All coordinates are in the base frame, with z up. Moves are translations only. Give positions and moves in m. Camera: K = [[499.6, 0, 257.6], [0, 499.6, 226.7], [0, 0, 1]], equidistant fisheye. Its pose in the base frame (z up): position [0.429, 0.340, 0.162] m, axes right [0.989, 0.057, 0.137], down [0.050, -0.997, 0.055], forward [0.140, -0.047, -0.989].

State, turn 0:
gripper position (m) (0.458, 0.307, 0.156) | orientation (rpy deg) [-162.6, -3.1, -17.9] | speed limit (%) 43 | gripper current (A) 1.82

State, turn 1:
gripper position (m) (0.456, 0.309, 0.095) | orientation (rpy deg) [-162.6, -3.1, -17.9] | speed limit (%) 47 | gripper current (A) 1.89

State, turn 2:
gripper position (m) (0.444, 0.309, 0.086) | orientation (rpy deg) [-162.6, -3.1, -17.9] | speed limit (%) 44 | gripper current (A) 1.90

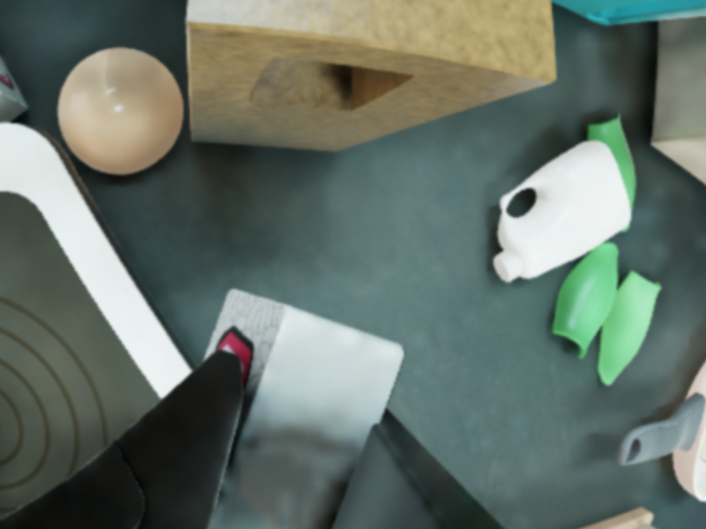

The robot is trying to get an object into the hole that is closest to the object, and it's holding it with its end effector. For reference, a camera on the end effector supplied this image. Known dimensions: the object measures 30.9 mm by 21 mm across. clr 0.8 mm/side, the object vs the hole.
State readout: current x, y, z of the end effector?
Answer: (0.444, 0.309, 0.086)

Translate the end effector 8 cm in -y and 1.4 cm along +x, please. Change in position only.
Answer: (0.014, -0.080, 0.000)

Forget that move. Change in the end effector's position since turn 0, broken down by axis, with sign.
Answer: (-0.014, 0.002, -0.070)
